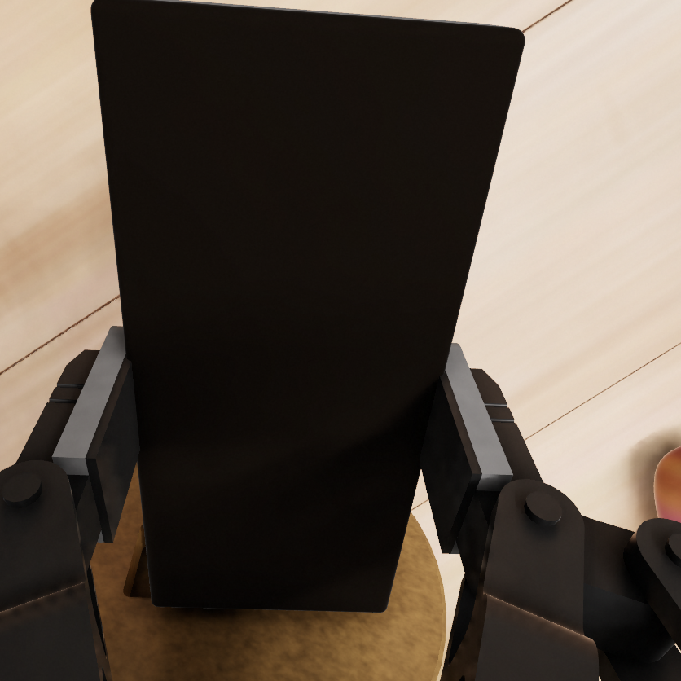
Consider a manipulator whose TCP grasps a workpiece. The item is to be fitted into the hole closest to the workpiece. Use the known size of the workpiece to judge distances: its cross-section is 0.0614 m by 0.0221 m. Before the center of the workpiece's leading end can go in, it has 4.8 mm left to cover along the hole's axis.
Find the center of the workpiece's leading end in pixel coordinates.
(271, 574)

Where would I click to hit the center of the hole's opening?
(243, 562)

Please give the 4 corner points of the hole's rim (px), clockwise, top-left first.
(142, 521), (348, 533), (356, 608), (121, 596)

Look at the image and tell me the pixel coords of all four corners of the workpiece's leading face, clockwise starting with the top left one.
(166, 537), (375, 544), (387, 615), (150, 609)

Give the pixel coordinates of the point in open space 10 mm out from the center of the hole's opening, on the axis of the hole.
(245, 540)

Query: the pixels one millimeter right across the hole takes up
3.5

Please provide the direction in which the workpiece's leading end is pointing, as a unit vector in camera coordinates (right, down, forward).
[-0.07, 0.86, 0.50]

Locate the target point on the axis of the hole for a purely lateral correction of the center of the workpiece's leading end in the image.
(244, 552)

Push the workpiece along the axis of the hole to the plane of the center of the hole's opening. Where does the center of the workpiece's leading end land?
(269, 585)

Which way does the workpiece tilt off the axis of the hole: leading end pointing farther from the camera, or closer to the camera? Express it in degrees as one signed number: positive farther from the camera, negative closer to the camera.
-1

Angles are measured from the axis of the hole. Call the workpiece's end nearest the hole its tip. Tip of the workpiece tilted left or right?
Right

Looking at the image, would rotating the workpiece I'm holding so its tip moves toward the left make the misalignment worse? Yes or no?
No

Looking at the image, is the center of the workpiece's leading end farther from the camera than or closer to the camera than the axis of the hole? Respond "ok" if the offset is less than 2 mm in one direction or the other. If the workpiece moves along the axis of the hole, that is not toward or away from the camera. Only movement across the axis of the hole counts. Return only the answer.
Closer

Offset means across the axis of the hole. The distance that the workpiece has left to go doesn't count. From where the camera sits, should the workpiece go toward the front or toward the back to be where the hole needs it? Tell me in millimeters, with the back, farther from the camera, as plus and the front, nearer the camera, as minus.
+6 mm
